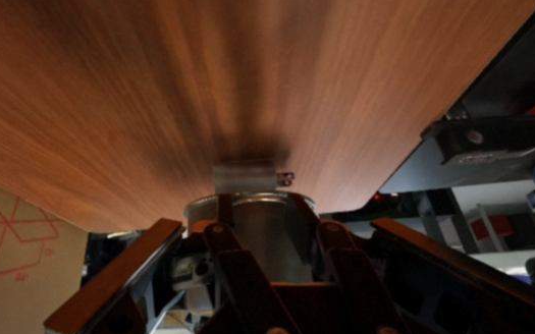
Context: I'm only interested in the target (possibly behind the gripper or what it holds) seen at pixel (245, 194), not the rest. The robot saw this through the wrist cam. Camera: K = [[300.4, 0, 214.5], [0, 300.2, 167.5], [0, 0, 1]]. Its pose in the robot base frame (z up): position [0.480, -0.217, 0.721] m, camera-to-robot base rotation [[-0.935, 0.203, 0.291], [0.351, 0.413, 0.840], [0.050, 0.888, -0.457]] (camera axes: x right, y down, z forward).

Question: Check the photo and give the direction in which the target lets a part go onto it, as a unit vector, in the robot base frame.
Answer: [0.00, 0.00, -1.00]

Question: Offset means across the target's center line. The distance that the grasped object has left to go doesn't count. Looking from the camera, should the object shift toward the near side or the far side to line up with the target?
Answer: Far side

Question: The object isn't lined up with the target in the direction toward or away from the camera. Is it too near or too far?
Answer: Too near

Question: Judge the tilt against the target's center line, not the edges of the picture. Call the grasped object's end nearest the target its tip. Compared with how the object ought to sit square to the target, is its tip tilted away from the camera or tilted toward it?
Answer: Toward it

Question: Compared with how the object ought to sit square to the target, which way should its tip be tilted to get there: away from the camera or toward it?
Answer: Away from the camera

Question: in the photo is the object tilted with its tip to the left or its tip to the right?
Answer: right

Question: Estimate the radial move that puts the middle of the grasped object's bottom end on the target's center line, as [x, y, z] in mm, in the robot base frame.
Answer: [1.9, 5.8, 0.0]
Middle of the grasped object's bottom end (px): [247, 210]
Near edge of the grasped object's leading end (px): [245, 189]
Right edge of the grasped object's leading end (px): [315, 206]
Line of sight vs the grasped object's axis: 75.6°
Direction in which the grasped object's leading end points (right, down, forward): [-0.03, -0.92, 0.39]
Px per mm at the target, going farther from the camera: 0.5
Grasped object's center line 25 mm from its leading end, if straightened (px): [251, 243]
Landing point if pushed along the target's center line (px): [245, 191]
